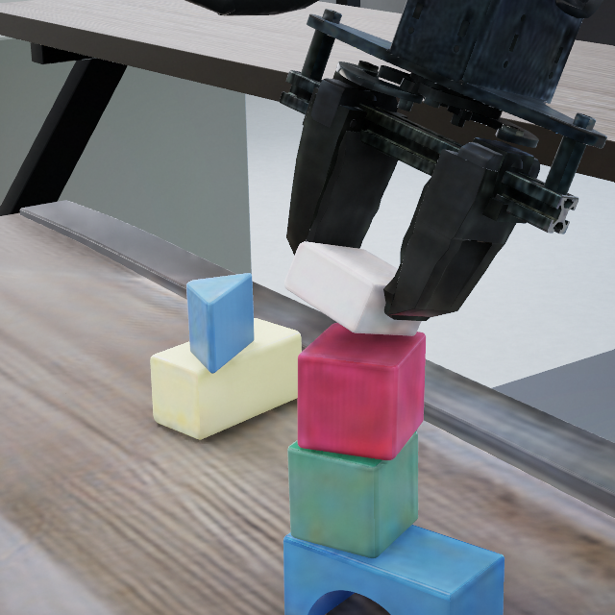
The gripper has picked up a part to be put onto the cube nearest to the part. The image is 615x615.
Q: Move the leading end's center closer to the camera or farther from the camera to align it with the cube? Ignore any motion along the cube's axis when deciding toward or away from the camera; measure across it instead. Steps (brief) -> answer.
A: Leading end at (348, 312), cube at (362, 342)
Gap along the axis ≈ 8.2 mm
Pushed straight on, it lands at (349, 339)
Its miss has a component of 3.5 px farther from the camera
Scale that way ≈ 1.22 px/mm
Offset = 3.5 / 1.22 = 2.9 mm
So: Closer

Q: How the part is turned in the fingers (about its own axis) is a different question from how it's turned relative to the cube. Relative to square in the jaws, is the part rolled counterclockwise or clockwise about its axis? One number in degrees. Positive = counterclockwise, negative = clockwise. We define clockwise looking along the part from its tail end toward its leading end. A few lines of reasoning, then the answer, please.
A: Across its leading end, its midline runs from (313, 289) to (386, 336)
Square in the fingers, that would run from (312, 289) to (386, 336)
So it's rolled about 1° clockwise
So: -1

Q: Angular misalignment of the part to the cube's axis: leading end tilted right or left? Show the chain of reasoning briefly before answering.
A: Leading end at (348, 312)
10 mm back along its center line: (361, 281)
If it were straight, that would be at (348, 279)
The difference has a component of 13.2 px right
At about 3.48 px/mm, that's 13.2 / 3.48 = 3.8 mm
Its tail end leans asin(3.8 / 10) = 22° that way, so its leading end points left
So: Left

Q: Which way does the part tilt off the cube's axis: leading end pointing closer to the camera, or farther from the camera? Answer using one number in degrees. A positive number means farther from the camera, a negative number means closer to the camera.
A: -4

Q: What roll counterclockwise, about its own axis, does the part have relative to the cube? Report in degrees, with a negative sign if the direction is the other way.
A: -23

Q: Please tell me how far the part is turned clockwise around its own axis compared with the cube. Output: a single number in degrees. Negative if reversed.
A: 23

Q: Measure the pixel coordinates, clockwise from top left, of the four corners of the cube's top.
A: (295, 354), (332, 320), (427, 330), (395, 367)

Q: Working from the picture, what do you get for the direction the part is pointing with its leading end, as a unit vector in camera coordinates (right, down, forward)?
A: [-0.36, 0.90, 0.25]

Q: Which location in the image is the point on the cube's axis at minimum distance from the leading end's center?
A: (362, 315)

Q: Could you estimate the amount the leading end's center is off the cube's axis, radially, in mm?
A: 4.9
